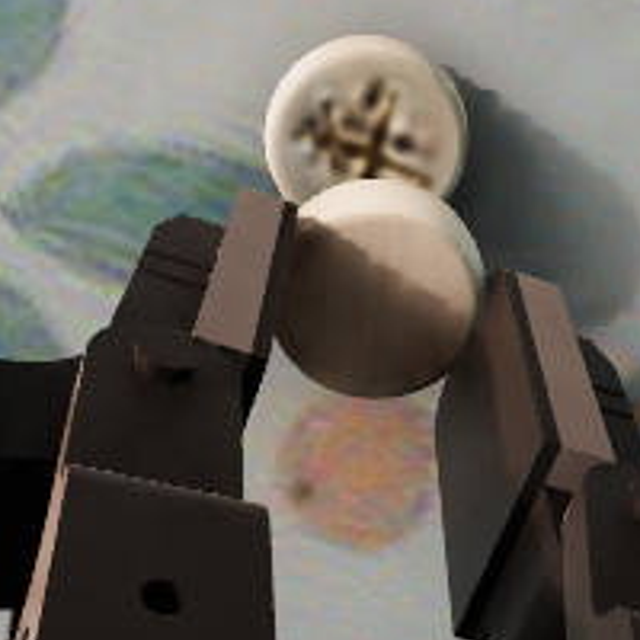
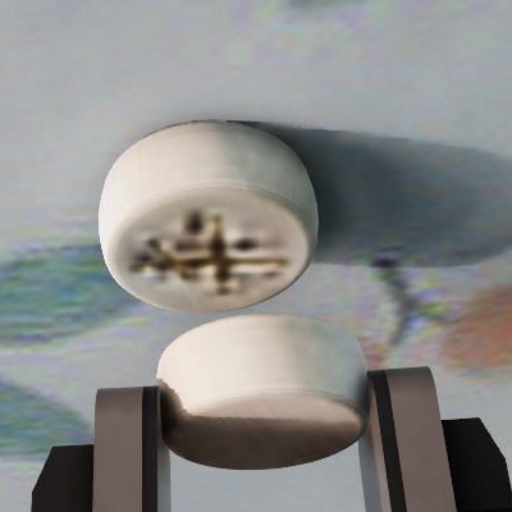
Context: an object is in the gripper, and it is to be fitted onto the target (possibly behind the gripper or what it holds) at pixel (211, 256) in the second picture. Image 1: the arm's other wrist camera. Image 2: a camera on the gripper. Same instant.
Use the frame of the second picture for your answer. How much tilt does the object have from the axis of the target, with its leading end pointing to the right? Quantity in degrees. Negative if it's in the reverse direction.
1
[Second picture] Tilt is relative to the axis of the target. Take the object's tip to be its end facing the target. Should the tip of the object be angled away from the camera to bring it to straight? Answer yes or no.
yes
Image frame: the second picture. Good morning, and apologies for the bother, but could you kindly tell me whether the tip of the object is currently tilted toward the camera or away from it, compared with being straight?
Toward
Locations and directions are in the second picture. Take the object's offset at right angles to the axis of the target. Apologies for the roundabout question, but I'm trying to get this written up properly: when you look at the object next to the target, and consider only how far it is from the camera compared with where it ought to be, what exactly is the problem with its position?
It's too far from the camera
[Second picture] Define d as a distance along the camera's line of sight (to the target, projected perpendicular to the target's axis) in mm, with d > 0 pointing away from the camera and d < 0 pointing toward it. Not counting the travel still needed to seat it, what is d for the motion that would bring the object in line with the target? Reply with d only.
-12.9
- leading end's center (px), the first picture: (375, 270)
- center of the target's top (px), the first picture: (368, 146)
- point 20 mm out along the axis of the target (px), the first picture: (378, 191)
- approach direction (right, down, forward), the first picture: [-0.04, -0.26, 0.96]
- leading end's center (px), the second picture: (260, 355)
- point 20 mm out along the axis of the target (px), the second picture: (222, 413)
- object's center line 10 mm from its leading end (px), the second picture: (266, 435)
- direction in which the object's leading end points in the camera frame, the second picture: [-0.07, -0.86, 0.51]
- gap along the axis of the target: 5.3 mm
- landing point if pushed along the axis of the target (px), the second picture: (256, 318)
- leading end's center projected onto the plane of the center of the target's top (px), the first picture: (372, 255)
